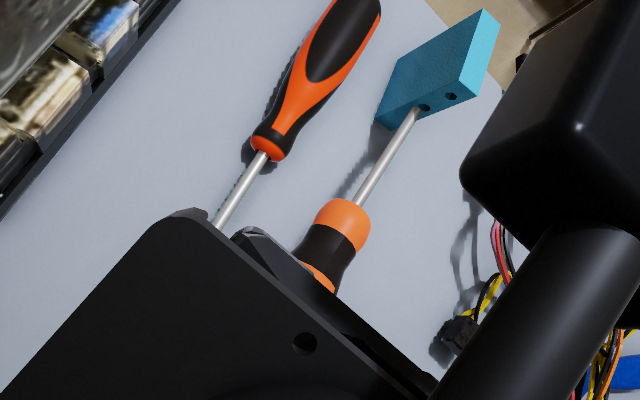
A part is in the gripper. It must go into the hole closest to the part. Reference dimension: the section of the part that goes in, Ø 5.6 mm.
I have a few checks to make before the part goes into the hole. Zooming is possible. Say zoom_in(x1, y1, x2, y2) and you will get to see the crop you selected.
zoom_in(350, 80, 450, 180)
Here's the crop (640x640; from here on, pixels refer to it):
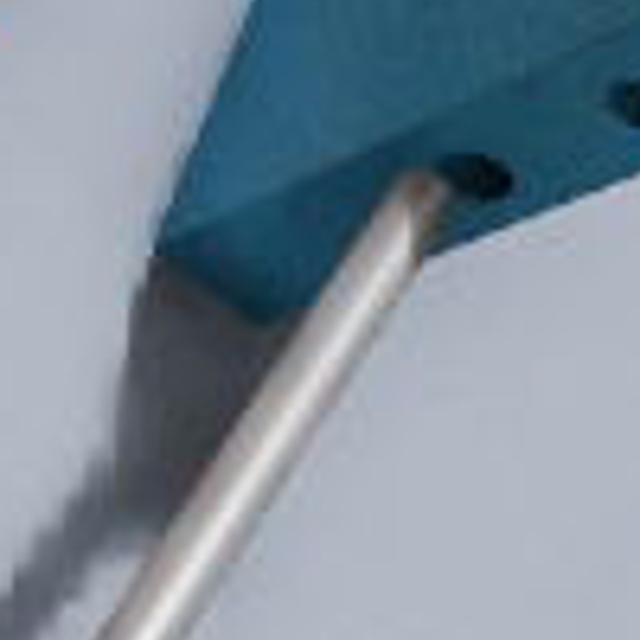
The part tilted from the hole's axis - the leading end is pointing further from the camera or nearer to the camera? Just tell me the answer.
Further
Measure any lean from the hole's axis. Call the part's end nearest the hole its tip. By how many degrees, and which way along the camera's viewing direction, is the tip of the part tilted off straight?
14° away from the camera
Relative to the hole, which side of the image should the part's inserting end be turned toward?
Left
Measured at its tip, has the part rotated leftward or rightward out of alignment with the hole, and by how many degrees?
Rightward, 9°
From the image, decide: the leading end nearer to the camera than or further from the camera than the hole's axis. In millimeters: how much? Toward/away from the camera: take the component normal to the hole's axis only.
0 mm
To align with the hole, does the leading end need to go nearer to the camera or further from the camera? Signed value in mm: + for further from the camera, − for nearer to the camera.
0
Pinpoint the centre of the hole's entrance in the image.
(474, 177)
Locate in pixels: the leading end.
(425, 196)
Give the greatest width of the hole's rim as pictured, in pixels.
81
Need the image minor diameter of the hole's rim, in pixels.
46
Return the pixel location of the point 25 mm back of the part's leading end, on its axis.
(302, 388)
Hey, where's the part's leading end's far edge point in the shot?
(415, 219)
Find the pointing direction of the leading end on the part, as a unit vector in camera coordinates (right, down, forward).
[0.49, -0.70, 0.52]
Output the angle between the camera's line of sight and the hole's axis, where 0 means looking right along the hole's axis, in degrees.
56
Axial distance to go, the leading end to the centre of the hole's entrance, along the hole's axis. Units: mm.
3 mm
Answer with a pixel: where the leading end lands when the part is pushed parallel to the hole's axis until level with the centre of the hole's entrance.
(436, 167)
